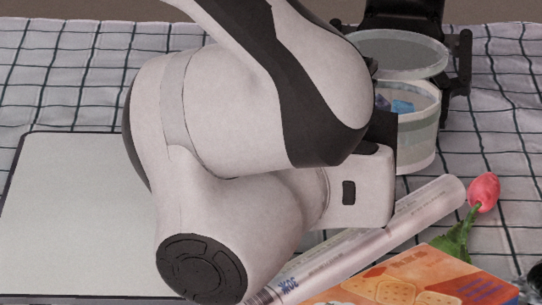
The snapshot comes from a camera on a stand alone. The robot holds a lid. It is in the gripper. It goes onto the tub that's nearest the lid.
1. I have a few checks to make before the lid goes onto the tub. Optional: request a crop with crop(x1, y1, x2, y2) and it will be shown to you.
crop(280, 0, 450, 170)
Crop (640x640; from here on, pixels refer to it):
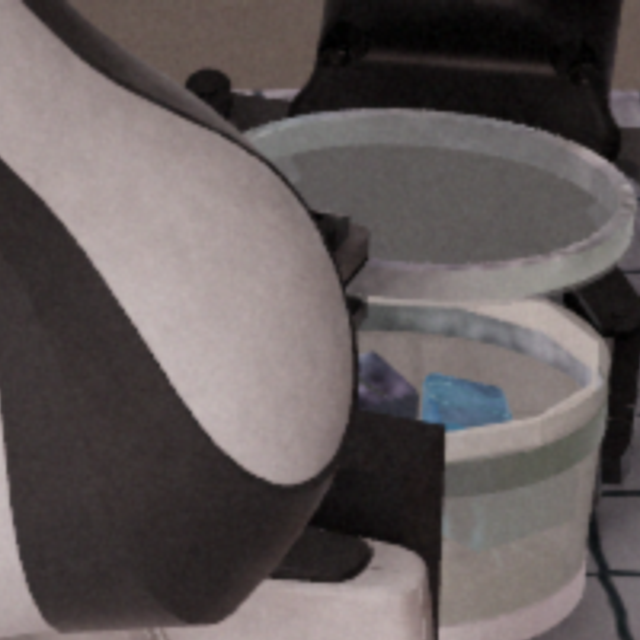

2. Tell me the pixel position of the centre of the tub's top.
x=406, y=352

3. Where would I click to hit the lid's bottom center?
x=414, y=224

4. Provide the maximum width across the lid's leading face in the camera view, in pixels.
432 px

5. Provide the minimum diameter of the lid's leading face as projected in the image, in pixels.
161 px

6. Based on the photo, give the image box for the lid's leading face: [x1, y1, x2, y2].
[199, 145, 630, 307]

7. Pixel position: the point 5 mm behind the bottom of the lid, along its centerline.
x=415, y=204

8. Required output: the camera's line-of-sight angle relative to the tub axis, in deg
66°

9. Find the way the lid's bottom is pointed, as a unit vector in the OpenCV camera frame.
[-0.03, 0.90, 0.43]

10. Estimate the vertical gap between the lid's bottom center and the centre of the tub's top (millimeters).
33.9 mm

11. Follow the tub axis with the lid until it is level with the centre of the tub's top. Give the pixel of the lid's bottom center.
x=407, y=354

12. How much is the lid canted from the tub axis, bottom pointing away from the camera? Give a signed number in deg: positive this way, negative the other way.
0

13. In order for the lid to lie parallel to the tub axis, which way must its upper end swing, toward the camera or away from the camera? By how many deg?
0°

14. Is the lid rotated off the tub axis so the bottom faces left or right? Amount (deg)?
Left, 1°
